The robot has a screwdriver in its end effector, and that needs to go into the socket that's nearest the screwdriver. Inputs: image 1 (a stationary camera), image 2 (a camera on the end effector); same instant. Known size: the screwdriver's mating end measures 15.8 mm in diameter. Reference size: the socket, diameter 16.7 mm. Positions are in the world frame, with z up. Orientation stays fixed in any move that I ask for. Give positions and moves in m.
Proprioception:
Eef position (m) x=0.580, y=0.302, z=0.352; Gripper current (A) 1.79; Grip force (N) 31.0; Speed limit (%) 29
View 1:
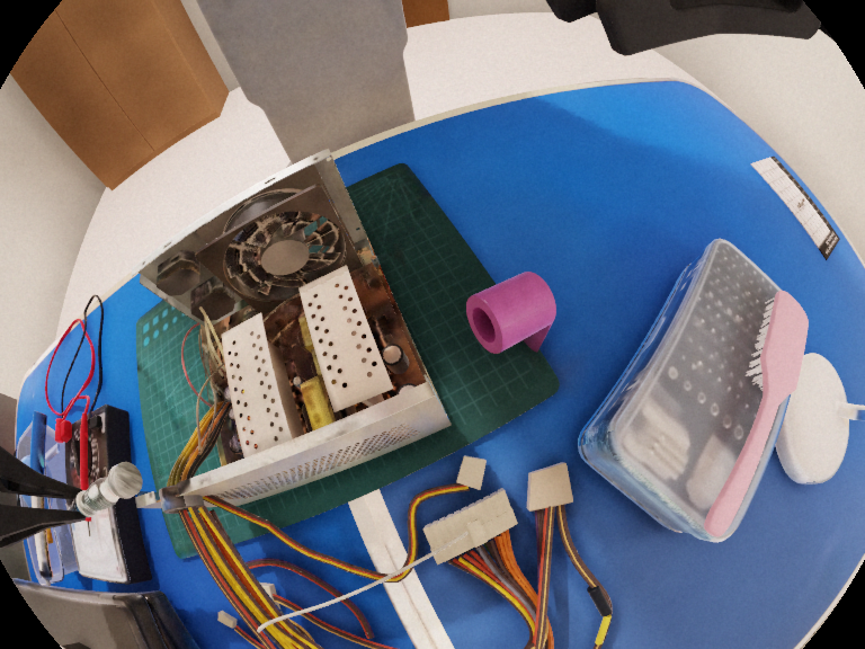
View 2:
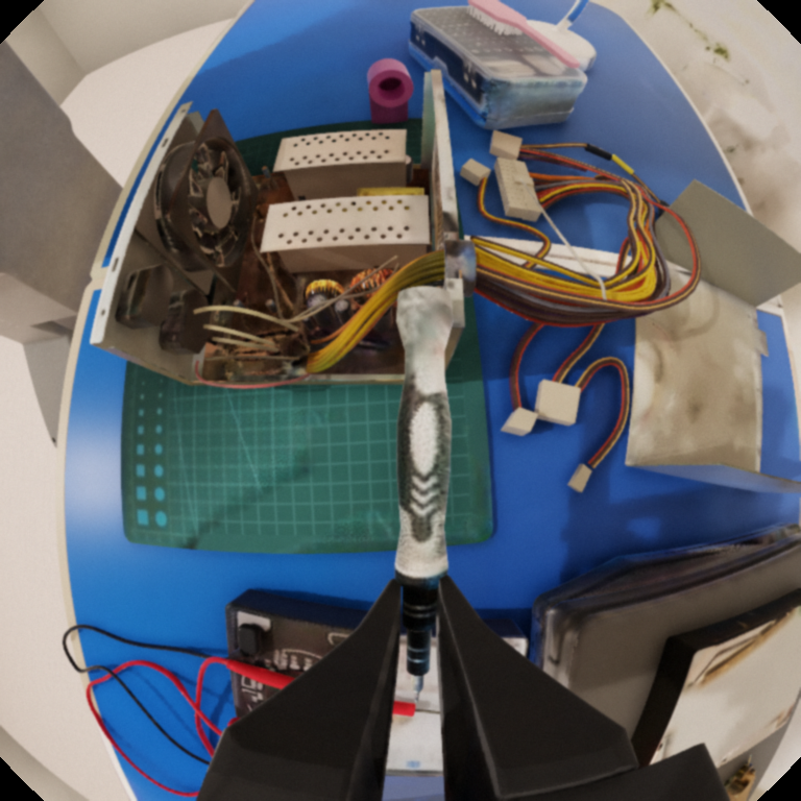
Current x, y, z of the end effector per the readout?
x=0.580, y=0.302, z=0.352
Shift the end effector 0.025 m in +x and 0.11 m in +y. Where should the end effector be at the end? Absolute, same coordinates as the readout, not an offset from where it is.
x=0.605, y=0.412, z=0.352
